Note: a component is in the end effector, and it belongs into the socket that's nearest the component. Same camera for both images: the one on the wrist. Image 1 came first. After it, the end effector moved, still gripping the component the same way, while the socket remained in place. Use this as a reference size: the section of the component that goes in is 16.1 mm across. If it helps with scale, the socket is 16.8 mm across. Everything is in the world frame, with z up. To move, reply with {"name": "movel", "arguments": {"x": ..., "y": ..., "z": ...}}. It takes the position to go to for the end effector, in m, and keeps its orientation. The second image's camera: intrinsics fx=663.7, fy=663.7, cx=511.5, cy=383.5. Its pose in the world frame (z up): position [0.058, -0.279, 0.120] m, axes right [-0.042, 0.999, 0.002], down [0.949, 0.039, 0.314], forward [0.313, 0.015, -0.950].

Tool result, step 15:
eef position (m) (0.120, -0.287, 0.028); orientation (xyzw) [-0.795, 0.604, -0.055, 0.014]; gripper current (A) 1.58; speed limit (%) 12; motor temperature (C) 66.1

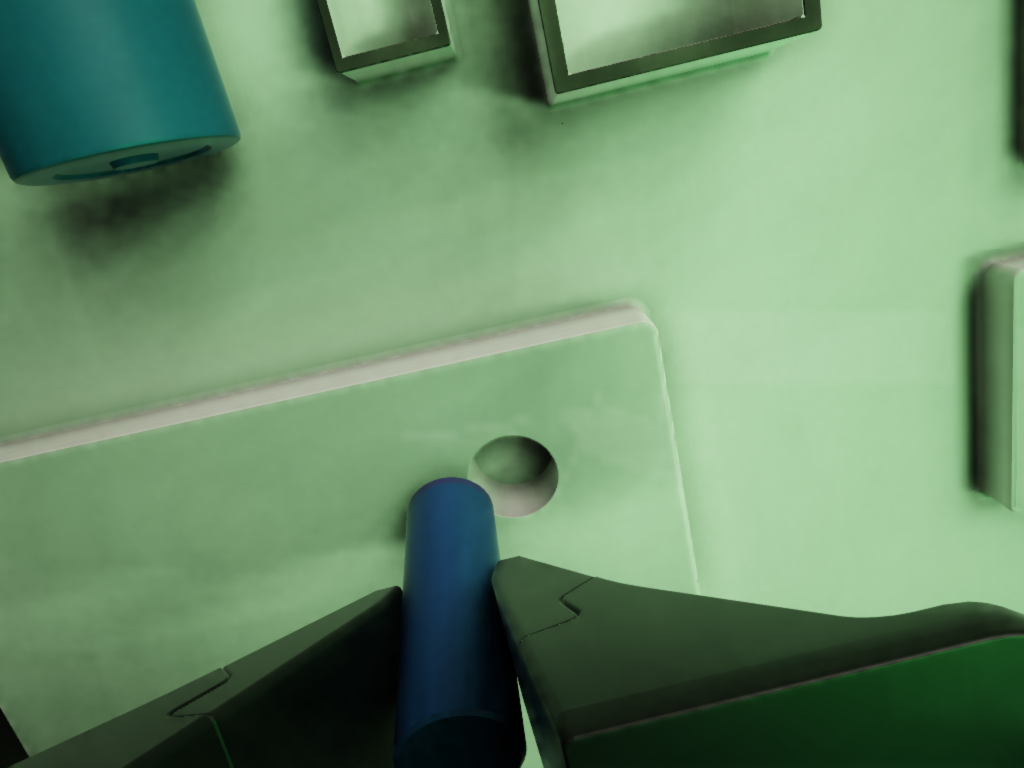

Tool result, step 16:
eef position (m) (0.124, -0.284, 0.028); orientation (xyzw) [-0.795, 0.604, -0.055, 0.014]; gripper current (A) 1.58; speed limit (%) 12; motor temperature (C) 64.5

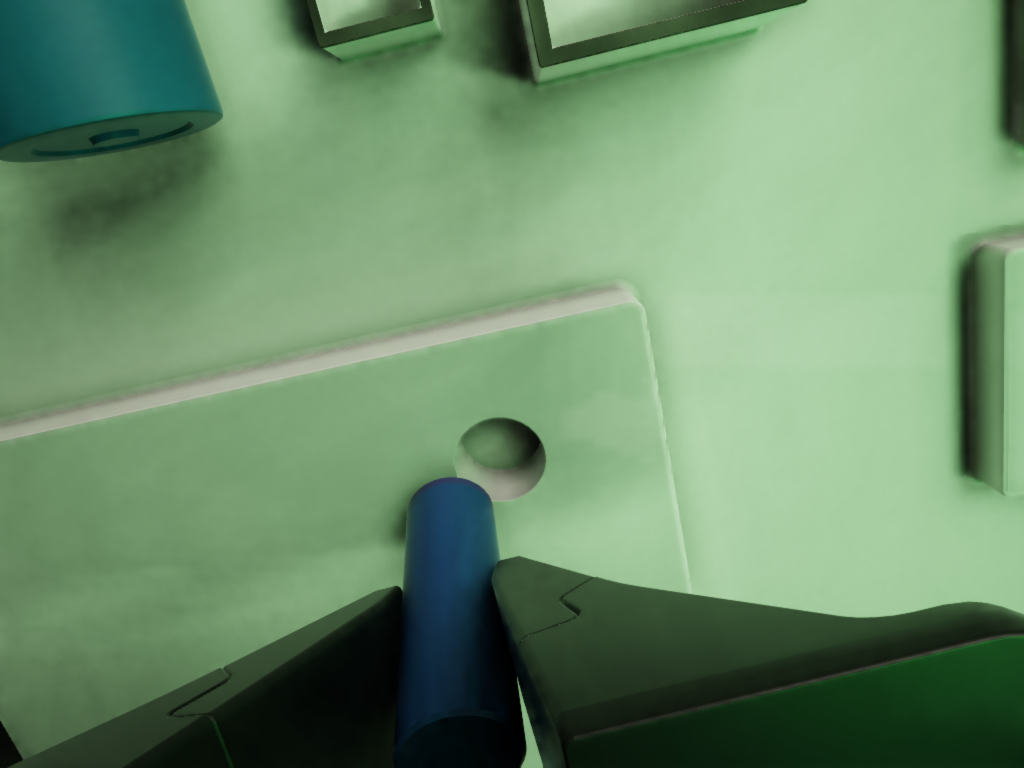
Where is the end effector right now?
(0.124, -0.284, 0.028)
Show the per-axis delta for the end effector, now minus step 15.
(0.004, 0.003, 0.000)
